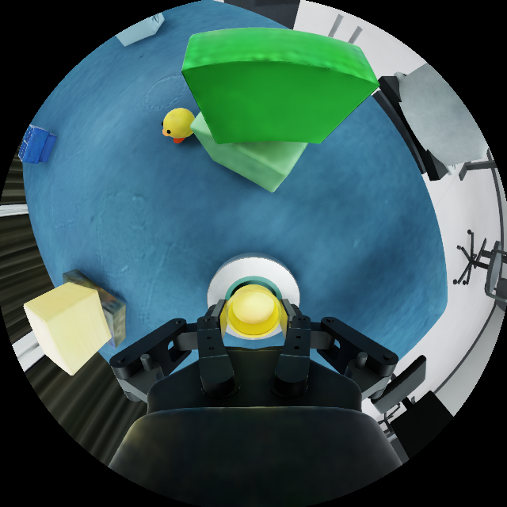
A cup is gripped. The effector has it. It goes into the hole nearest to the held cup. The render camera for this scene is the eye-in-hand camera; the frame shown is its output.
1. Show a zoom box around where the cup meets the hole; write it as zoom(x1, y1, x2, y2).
zoom(210, 260, 310, 360)
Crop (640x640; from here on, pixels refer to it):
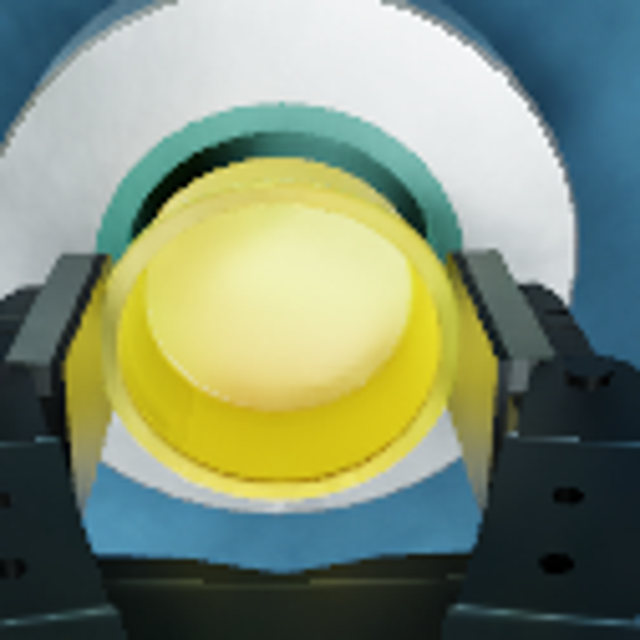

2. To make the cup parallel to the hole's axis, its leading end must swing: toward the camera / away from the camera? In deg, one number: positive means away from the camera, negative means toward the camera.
-2

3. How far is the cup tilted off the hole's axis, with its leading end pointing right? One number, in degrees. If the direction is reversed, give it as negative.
0

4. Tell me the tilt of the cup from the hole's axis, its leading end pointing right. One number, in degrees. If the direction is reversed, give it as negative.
0
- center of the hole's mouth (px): (280, 278)
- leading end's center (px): (278, 292)
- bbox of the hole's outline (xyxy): [122, 130, 437, 409]
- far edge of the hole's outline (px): (283, 409)
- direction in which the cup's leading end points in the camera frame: [-0.01, -0.15, 0.99]
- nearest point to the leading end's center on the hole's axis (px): (280, 291)
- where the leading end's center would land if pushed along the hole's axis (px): (278, 279)
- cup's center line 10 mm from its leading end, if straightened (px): (279, 326)
